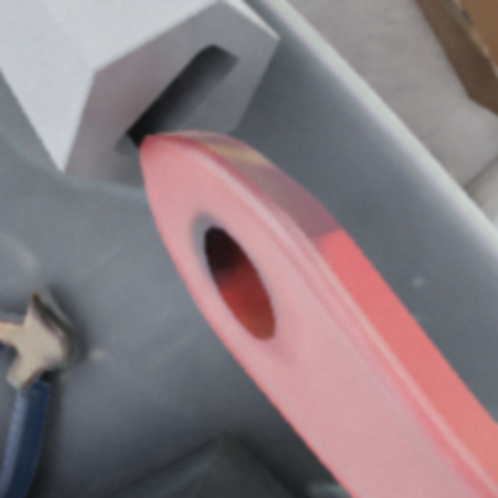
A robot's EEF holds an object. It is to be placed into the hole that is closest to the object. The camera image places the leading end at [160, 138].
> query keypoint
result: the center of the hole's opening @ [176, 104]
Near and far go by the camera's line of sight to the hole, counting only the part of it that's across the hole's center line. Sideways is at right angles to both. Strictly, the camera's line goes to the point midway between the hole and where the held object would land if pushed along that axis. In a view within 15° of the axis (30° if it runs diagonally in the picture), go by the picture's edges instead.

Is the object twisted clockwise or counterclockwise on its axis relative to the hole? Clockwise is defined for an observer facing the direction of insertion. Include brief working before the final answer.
Across its leading end, its midline runs from [154, 150] to [165, 126]
Matched to the hole, that would run from [150, 149] to [169, 127]
So it's rolled about 22° counterclockwise
So: Counterclockwise

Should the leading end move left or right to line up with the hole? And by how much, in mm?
Right, 5.6 mm

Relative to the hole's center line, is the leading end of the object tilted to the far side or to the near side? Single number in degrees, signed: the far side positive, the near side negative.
4

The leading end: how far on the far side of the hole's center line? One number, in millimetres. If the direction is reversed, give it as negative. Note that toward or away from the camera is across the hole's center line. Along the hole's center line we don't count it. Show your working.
Leading end at [160, 138], hole at [176, 104]
Gap along the axis ≈ 3.2 mm
Pushed straight in, it lands at [150, 125]
Its miss has a component of 0.9 px to the far side
Scale that way ≈ 3.02 px/mm
Offset = 0.9 / 3.02 = 0.3 mm
So: 0.3

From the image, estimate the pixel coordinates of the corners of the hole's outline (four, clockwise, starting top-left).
[209, 40], [241, 59], [146, 161], [107, 150]

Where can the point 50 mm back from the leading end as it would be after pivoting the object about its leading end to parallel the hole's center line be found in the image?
[344, 381]
